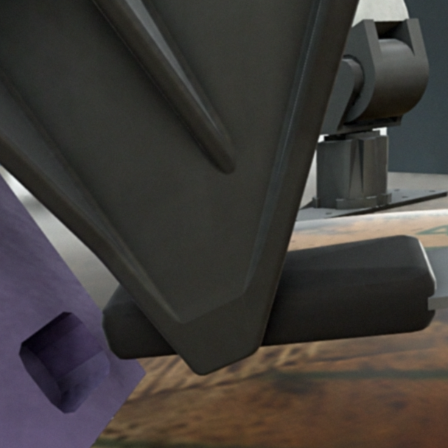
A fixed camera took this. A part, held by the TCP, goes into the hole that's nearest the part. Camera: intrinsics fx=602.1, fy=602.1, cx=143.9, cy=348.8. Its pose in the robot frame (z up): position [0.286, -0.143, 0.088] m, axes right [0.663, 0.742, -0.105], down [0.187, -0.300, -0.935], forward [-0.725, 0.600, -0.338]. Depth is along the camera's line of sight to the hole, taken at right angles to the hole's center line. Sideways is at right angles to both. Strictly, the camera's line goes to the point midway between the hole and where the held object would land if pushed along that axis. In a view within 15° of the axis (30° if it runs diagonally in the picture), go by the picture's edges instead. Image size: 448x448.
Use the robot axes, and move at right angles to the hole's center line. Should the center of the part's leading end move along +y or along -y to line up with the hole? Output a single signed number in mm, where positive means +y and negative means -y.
-7.4
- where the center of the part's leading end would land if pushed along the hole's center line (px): [83, 337]
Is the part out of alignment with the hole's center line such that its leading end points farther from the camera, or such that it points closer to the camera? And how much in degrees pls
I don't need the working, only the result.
4° closer
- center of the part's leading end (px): [114, 316]
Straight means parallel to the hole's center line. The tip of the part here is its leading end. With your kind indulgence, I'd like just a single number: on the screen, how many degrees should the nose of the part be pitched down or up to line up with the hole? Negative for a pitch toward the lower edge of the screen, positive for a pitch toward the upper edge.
-25°
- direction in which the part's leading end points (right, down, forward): [-0.94, 0.09, 0.34]
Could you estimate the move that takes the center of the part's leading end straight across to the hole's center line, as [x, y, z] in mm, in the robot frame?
[4.9, -7.4, -1.1]
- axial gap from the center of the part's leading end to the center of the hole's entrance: 8.4 mm
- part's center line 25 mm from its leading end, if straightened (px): [218, 246]
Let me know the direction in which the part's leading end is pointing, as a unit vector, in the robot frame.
[-0.85, -0.52, -0.10]
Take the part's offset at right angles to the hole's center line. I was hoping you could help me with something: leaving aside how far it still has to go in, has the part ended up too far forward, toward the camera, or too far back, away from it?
back
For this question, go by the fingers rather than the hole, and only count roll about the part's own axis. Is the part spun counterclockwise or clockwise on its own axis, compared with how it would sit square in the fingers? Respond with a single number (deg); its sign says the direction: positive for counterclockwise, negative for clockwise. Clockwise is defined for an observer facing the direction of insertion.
1
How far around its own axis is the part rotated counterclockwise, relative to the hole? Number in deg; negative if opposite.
10
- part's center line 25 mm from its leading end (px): [242, 301]
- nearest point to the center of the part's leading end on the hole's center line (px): [100, 337]
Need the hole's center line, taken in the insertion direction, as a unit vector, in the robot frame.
[-0.75, -0.42, -0.52]
